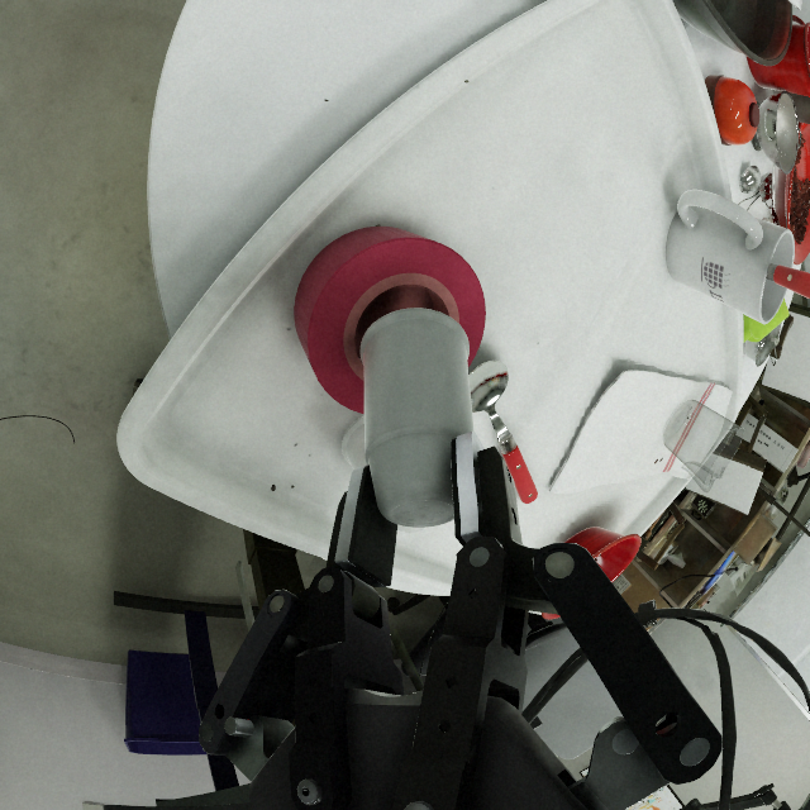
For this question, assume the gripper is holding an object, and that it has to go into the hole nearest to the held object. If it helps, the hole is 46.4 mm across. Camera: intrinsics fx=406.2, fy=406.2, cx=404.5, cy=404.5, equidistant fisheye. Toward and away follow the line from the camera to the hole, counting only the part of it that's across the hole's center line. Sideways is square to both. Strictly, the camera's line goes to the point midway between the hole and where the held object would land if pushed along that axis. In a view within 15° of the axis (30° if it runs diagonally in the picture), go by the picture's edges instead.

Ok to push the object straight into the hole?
No. Swing the object's tail end 28° up in the image, pivoting on its leading end. Shift the object 1.8 mm up in the image and 1.0 mm away from the camera. Then push it straight in.

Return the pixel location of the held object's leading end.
(414, 349)

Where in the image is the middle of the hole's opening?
(404, 334)

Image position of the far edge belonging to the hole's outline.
(433, 362)

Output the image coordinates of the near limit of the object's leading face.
(379, 316)

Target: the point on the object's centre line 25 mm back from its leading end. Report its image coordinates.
(417, 395)

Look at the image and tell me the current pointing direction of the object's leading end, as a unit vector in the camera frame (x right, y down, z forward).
[-0.02, -0.78, 0.63]

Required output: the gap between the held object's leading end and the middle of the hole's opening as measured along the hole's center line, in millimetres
15.7

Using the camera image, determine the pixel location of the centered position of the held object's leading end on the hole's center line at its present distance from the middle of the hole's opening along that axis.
(419, 347)

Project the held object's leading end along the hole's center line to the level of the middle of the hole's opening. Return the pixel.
(400, 335)

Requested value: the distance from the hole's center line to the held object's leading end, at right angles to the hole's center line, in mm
2.1
